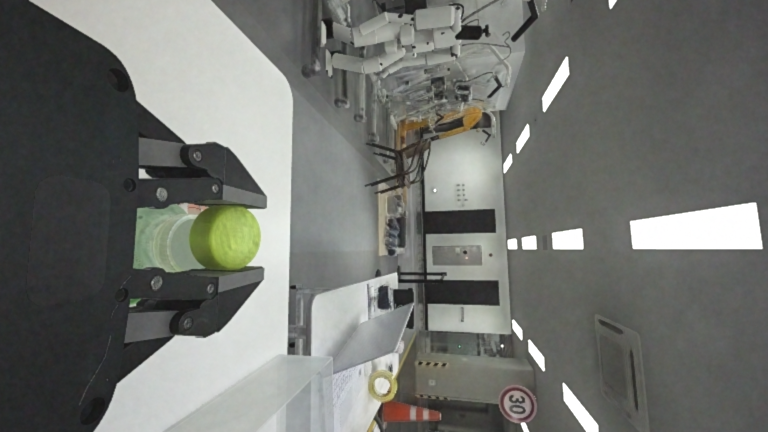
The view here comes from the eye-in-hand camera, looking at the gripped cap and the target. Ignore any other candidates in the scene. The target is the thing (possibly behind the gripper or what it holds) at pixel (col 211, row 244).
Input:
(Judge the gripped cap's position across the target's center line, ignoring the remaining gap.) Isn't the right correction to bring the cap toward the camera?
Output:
No
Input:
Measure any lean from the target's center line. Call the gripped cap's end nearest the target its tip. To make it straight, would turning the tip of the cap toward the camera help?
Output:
Yes
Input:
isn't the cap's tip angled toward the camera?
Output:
no
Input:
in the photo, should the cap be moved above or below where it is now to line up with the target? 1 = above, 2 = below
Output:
2
